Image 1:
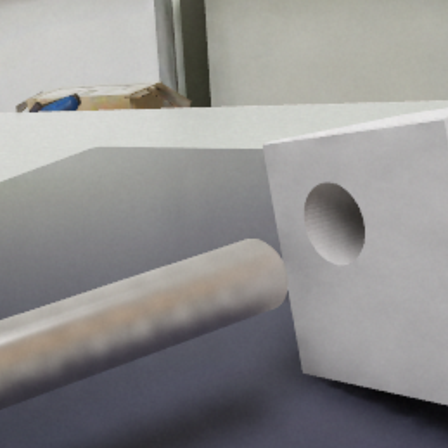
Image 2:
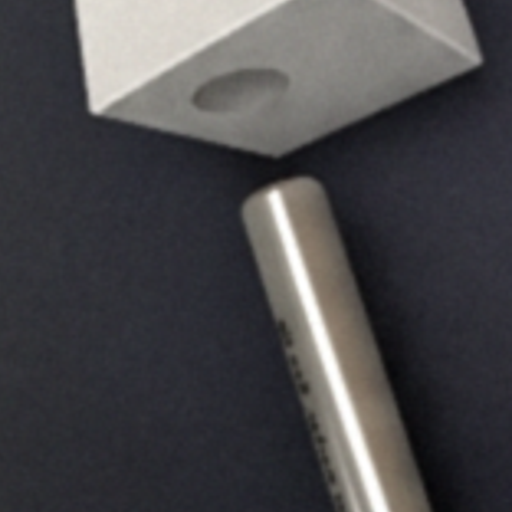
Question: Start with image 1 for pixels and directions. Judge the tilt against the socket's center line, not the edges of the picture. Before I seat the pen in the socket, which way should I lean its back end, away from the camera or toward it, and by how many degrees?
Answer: Away from the camera, by 4 degrees.
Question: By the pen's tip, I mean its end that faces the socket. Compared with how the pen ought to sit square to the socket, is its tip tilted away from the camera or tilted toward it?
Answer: Away from the camera
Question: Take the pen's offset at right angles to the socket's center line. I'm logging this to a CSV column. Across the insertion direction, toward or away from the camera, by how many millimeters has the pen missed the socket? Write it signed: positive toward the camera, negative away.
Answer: -1.6
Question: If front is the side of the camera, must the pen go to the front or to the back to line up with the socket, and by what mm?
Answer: To the front, 1.6 mm.
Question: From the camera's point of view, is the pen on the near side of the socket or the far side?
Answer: The far side.
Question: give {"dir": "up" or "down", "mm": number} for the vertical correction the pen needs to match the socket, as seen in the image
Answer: {"dir": "up", "mm": 4.5}
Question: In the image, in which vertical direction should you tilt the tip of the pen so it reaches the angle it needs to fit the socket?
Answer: Down
